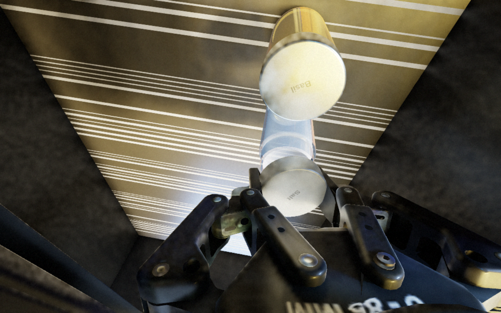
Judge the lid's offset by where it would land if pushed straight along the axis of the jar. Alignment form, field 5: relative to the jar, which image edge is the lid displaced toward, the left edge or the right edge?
Right edge
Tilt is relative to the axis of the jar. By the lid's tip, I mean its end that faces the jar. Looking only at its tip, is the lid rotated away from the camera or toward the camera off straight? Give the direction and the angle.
Away from the camera, 8°
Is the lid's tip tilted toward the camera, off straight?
No.
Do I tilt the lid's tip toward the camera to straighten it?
Yes.
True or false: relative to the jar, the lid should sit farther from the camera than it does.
False
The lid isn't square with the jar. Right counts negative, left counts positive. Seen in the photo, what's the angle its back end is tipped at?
-11°
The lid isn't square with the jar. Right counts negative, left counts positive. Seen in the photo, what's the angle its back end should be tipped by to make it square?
11°
